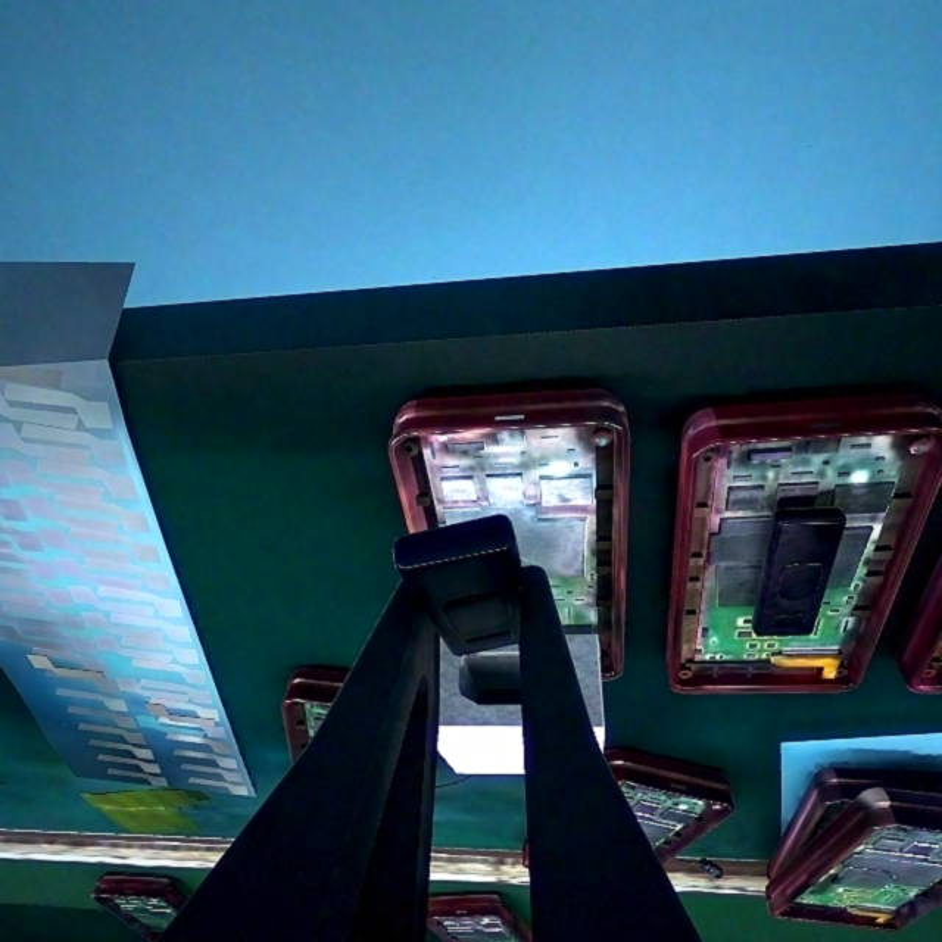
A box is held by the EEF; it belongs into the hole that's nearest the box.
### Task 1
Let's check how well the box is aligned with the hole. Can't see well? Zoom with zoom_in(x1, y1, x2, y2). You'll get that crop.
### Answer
zoom_in(350, 460, 660, 770)
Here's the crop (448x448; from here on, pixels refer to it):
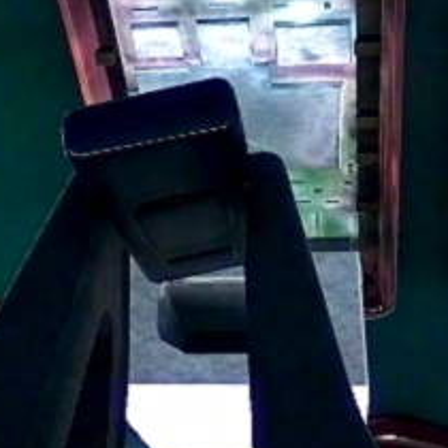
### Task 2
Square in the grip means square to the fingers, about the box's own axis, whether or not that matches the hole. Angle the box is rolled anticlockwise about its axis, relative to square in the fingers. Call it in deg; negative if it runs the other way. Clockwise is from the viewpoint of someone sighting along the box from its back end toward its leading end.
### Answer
11
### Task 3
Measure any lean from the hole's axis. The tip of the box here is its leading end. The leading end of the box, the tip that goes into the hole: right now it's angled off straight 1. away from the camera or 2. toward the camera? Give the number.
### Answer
1
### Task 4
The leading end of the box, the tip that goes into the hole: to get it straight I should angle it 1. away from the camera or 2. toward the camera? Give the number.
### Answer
2
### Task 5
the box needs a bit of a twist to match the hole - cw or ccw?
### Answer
cw
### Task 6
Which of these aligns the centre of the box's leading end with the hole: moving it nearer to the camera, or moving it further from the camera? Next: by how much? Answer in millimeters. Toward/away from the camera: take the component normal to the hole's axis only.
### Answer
0 mm
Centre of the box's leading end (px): (204, 255)
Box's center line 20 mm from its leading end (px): (185, 206)
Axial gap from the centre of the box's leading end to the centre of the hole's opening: 24 mm
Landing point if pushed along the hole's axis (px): (224, 312)
